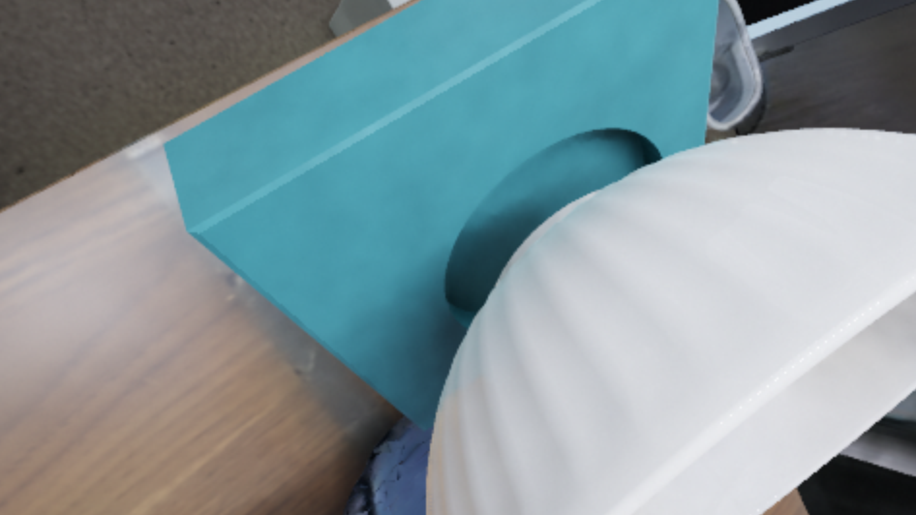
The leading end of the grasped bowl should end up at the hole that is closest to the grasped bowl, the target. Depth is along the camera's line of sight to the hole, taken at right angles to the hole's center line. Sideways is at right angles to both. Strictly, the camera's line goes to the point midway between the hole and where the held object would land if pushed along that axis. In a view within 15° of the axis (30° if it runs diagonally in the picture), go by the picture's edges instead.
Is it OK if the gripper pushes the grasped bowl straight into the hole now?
No. Move the grasped bowl 1.4 mm to the right and 13.7 mm away from the viewer. Then guide it straight in.
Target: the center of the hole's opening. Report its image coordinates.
(561, 245)
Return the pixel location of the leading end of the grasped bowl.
(580, 274)
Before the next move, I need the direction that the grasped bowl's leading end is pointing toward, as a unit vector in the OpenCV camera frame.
[-0.50, -0.66, 0.56]
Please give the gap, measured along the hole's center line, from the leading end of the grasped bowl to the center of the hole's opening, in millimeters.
20.4
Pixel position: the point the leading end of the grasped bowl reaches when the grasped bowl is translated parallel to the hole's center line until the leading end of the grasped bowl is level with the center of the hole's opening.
(540, 228)
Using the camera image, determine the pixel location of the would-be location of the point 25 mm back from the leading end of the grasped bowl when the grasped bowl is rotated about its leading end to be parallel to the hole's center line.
(639, 342)
